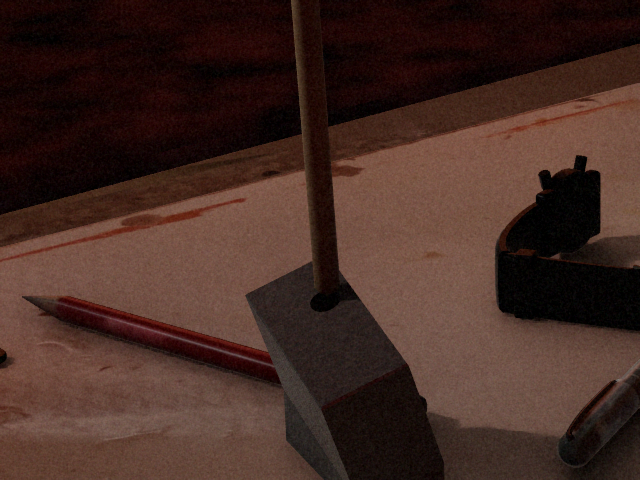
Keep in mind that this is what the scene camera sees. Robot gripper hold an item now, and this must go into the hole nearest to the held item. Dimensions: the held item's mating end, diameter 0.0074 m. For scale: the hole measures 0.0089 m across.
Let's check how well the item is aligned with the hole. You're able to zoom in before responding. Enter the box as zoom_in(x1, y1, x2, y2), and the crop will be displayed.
zoom_in(270, 200, 400, 330)
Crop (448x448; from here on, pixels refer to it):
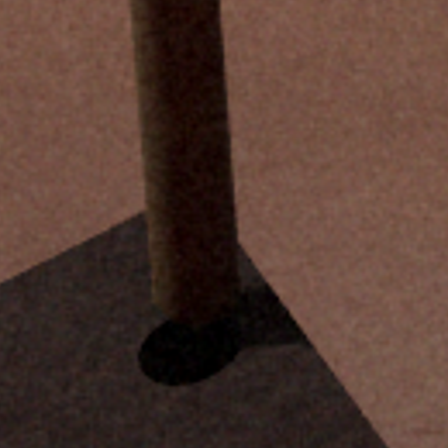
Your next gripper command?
Swing the item's tail end 14° to the left and 5° toward the viewer, pivoting on its leading end. Move the item 1.8 mm to the left and 3.2 mm toward the viewer. Then slide it straight in.
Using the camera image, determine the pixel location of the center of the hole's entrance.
(190, 347)
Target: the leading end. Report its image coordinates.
(198, 306)
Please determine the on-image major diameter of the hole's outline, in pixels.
108 px
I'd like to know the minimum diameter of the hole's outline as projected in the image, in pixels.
69 px
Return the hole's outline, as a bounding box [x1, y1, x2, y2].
[138, 310, 242, 385]
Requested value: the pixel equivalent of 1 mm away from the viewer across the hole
7.8
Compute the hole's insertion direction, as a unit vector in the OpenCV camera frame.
[0.28, 0.73, 0.62]
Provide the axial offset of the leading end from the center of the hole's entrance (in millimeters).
1.2 mm
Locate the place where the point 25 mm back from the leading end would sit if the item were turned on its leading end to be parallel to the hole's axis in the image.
(112, 82)
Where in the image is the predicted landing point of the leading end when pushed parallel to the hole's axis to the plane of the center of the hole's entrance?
(202, 316)
